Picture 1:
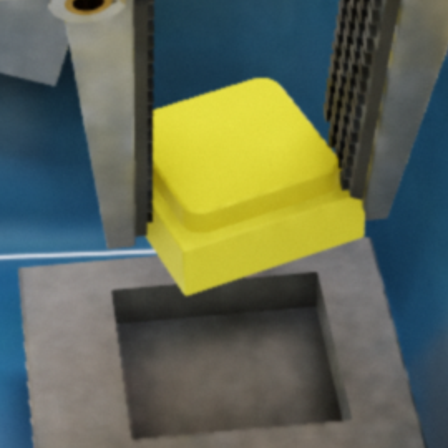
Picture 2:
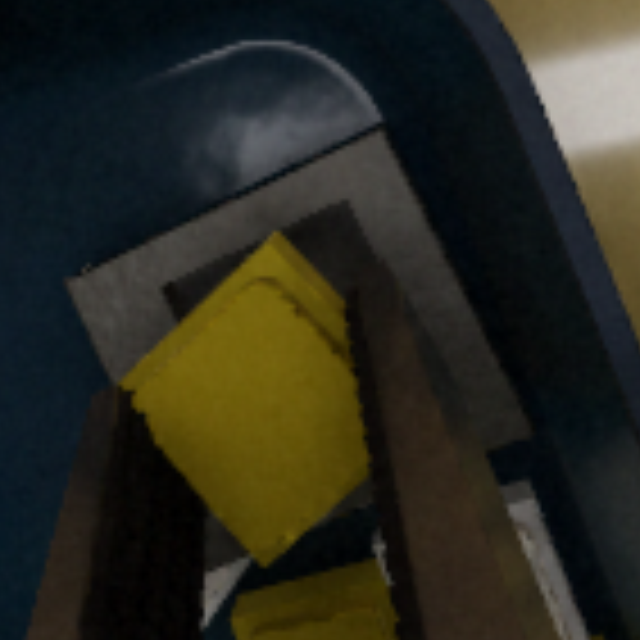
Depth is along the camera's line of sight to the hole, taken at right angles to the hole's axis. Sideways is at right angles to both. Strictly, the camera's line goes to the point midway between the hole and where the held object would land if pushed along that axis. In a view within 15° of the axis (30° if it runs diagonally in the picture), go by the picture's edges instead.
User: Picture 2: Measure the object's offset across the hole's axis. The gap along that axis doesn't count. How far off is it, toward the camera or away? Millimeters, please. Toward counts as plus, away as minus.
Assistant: +1.7 mm
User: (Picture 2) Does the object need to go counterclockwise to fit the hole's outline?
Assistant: No
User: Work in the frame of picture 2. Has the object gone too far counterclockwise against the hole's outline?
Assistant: Yes
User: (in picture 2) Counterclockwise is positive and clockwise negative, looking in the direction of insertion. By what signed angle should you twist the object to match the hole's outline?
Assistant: -18°
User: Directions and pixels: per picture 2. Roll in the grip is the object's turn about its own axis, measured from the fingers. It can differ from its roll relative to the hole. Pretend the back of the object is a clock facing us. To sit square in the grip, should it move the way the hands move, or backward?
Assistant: It should move the way the hands move, 17°.
